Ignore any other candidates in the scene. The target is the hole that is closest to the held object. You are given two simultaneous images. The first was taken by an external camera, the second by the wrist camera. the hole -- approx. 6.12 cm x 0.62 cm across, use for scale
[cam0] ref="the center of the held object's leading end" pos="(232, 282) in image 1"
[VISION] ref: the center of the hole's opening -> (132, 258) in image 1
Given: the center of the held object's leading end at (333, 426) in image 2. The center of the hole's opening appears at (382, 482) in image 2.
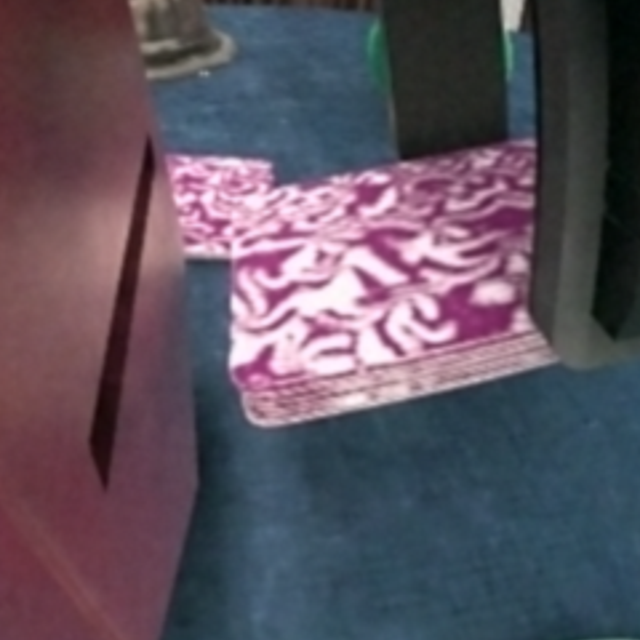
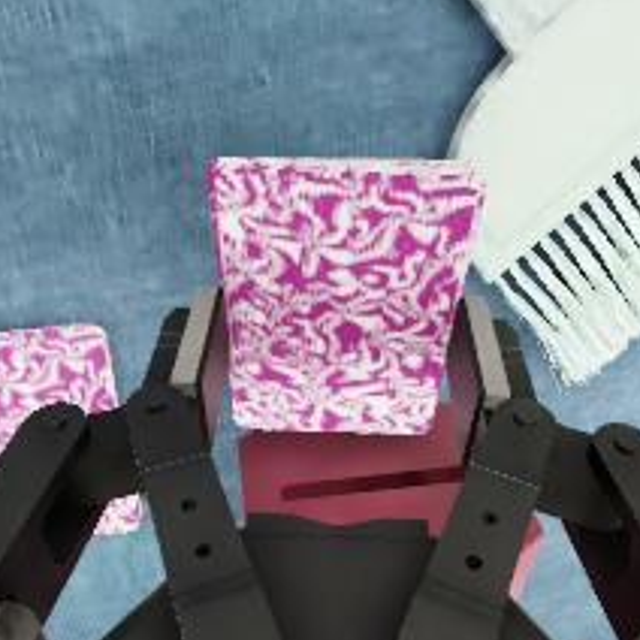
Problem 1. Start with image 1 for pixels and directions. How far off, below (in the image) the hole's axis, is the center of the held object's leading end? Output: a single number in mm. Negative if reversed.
5
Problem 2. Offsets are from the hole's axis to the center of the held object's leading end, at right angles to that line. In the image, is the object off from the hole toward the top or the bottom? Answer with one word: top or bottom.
bottom
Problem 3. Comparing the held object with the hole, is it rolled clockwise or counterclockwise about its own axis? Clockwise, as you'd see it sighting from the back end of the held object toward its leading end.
Clockwise
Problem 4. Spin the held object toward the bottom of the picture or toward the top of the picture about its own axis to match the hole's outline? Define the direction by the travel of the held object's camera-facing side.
Down
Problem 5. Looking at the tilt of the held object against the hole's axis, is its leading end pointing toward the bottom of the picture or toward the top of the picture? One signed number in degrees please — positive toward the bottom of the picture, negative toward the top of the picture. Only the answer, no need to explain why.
5.1
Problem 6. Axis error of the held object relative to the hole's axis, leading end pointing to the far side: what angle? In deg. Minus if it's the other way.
2.1
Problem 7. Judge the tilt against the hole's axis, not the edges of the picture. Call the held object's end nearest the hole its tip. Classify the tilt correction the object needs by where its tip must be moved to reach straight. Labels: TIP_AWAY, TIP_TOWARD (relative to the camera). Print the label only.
TIP_TOWARD
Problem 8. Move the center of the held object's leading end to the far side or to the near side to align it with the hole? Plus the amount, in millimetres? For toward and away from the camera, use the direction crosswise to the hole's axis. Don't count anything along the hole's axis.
Near side, 19 mm
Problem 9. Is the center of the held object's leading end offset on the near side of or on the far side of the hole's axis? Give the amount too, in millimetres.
Far side, 19 mm
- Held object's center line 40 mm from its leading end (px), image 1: (494, 227)
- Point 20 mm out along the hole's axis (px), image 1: (302, 236)
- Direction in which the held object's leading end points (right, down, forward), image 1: [-0.95, 0.20, 0.22]
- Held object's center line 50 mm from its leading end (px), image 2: (340, 302)
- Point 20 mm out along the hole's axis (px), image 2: (388, 436)
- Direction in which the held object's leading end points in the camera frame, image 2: [-0.02, 0.68, 0.74]
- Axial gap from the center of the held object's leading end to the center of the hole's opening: 10 mm
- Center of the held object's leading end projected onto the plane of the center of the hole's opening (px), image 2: (332, 448)
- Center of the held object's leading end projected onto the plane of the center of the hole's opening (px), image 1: (164, 291)
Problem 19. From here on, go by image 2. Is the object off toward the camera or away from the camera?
away from the camera
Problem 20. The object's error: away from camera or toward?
Away from the camera.
